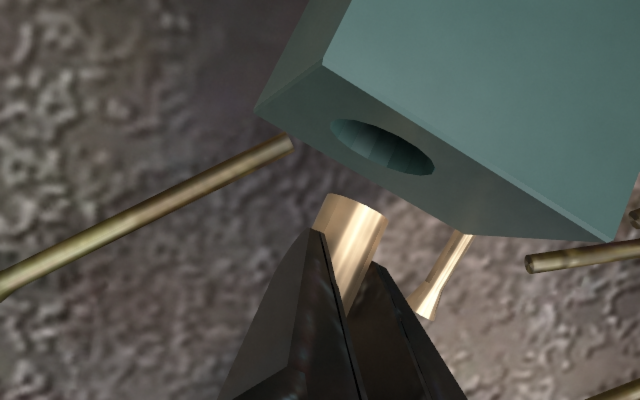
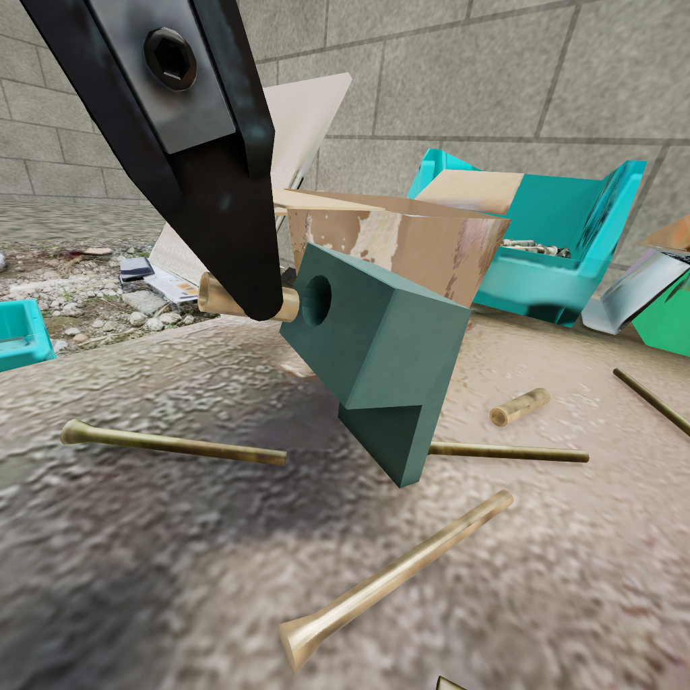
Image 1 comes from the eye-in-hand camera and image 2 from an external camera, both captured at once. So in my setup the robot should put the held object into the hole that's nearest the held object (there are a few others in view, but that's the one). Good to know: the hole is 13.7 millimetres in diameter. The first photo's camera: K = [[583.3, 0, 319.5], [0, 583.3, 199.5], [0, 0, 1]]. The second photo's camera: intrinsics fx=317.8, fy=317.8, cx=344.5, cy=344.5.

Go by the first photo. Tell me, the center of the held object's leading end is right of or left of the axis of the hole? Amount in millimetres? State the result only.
Right, 0.5 mm

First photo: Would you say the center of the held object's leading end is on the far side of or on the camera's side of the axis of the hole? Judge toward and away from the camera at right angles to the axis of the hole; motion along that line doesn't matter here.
Far side

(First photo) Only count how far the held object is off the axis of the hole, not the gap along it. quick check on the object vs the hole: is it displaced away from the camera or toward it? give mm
away from the camera, 2.5 mm

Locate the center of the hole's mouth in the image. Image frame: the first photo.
(381, 148)

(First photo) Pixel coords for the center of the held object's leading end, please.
(357, 208)

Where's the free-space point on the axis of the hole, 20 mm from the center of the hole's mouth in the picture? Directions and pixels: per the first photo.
(311, 299)

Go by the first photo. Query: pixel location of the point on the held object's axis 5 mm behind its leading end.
(341, 245)

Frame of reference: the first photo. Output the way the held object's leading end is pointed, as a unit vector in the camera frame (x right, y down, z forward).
[0.42, -0.90, 0.15]

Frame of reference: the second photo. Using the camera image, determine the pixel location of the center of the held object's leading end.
(290, 305)

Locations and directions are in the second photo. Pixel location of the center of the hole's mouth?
(315, 301)

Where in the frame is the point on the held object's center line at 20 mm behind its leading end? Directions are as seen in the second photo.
(206, 292)

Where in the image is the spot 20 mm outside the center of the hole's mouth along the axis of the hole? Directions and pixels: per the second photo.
(242, 286)

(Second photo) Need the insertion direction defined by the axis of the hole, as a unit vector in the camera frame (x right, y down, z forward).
[0.77, 0.08, 0.63]

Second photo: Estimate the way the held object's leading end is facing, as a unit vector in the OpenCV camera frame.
[0.77, 0.06, 0.64]

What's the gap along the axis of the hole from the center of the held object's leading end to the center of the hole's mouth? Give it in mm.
7.5 mm

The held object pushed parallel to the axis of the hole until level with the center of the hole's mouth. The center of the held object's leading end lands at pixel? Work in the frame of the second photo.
(315, 310)

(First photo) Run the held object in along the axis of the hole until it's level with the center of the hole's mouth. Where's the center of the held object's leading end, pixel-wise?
(382, 155)

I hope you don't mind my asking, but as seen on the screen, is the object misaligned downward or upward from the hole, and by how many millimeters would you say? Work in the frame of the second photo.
Downward, 2.4 mm

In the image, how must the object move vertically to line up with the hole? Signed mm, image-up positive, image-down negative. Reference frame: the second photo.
+2.4 mm
